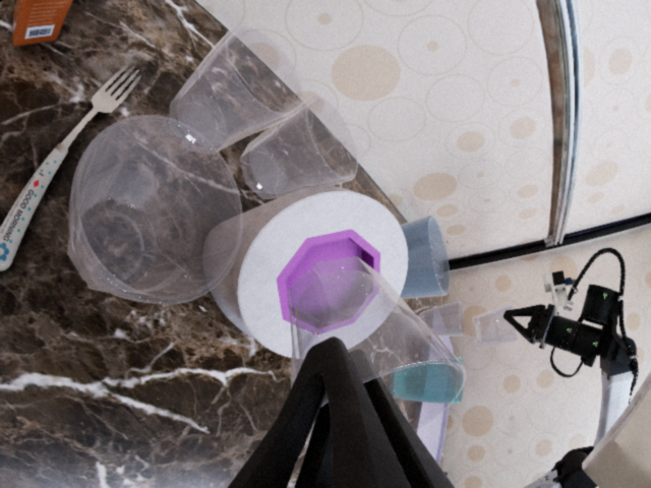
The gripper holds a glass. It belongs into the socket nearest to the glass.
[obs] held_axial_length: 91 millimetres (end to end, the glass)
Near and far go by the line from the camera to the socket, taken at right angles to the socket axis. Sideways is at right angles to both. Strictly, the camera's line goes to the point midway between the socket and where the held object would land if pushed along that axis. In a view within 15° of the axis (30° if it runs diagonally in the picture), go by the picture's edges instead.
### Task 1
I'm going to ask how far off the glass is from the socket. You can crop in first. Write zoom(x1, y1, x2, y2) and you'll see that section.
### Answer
zoom(220, 180, 450, 410)
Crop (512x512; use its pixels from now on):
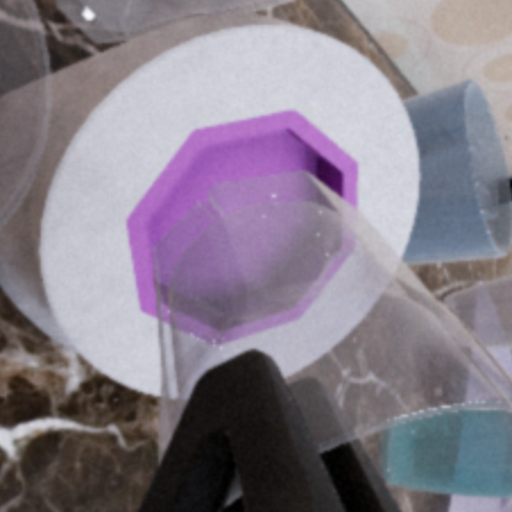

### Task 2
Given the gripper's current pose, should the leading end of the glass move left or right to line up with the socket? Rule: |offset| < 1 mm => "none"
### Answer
right

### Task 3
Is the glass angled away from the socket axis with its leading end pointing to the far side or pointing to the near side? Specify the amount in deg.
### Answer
1 degree to the near side

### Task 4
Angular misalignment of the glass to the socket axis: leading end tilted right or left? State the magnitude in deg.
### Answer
13 degrees right
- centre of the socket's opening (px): [252, 235]
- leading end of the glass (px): [259, 262]
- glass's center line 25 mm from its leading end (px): [283, 319]
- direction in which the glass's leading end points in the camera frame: [-0.23, -0.48, 0.85]
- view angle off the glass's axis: 43 degrees
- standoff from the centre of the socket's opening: 12.4 mm
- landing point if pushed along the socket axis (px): [243, 243]
